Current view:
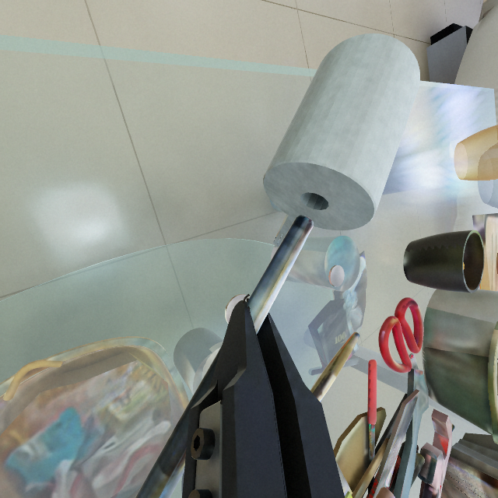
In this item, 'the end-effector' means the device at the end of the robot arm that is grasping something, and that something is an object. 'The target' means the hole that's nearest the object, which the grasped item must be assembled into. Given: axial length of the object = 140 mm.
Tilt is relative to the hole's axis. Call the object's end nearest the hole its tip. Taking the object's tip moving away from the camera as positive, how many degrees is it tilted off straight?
-16°
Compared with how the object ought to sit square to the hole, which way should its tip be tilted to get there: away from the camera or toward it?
Away from the camera
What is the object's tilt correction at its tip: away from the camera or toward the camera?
The tip needs 16° away from the camera.
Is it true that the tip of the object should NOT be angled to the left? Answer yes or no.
no
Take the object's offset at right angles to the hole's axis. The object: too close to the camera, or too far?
Too close
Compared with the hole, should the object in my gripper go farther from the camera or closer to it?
It should go farther from the camera.
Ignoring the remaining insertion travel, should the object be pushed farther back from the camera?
Yes.
